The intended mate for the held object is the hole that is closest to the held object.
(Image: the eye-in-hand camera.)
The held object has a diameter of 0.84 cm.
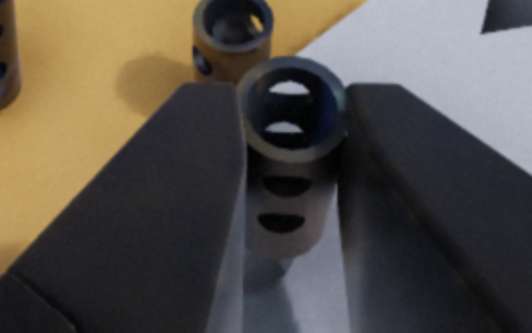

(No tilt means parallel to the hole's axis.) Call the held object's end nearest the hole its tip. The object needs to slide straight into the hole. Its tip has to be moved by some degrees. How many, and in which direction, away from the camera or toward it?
7 degrees, toward the camera.

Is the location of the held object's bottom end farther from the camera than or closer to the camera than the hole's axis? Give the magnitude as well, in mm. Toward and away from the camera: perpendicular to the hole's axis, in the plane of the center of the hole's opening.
2 mm closer

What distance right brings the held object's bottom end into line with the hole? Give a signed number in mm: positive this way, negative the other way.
-3
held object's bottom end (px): (276, 211)
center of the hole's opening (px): (233, 234)
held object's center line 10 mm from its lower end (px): (284, 157)
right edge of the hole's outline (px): (300, 239)
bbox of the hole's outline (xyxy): [168, 177, 298, 294]
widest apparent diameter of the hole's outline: 132 px
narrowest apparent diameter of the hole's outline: 117 px
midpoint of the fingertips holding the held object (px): (273, 151)
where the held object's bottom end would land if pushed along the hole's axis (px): (272, 258)
